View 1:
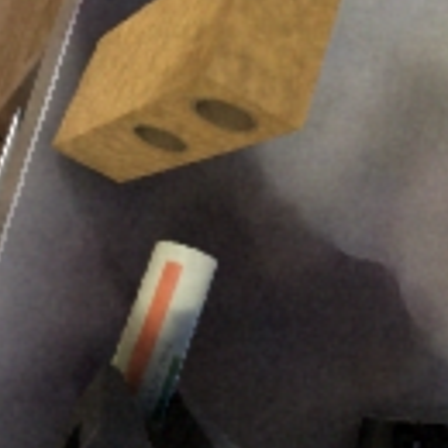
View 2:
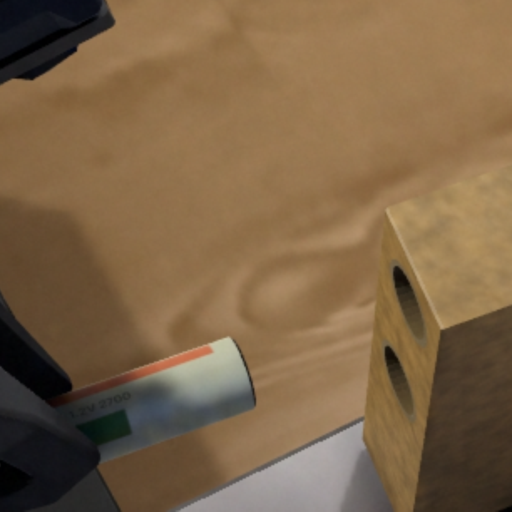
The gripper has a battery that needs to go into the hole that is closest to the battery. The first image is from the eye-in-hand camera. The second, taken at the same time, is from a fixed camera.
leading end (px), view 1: (187, 250)
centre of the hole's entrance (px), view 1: (224, 115)
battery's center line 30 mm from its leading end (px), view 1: (143, 375)
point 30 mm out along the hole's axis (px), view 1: (182, 230)
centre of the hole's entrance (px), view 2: (408, 303)
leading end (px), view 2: (244, 371)
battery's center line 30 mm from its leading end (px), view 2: (90, 425)
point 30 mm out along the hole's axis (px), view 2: (260, 355)
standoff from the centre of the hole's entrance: 34.2 mm
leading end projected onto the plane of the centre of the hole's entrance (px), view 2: (414, 311)
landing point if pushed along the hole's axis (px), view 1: (234, 119)
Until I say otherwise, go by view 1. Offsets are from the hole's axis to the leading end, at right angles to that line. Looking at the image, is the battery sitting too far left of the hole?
No
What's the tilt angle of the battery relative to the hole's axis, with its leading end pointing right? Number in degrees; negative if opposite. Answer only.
-1
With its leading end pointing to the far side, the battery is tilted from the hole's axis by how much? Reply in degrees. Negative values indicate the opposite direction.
1
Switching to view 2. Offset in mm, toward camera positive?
2.0 mm
